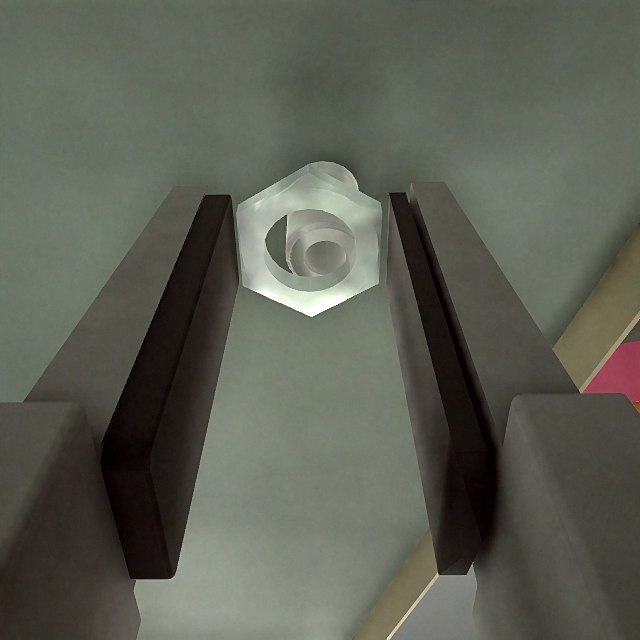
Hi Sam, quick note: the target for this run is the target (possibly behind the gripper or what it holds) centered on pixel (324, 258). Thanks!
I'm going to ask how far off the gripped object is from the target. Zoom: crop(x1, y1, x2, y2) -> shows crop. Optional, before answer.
crop(160, 50, 450, 340)
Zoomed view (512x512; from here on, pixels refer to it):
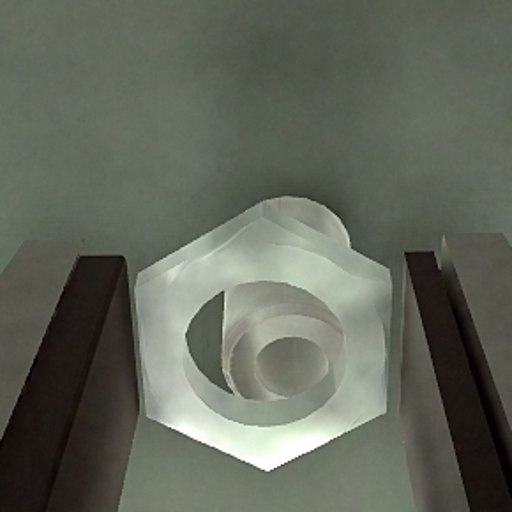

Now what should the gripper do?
Tilt the gripped object's back end 7 degrees farther from the camera, pivoting on its leading end. Shift the gripped object 0.2 cm right and 0.6 cm farther from the camera. Then push it straight on.

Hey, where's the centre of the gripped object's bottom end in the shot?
(264, 332)

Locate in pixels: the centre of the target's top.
(291, 367)

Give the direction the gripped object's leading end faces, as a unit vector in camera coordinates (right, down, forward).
[-0.01, -0.57, 0.82]

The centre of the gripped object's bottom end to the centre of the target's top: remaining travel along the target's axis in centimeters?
0.5 cm

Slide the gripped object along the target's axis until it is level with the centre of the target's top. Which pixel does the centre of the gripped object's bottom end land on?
(265, 296)
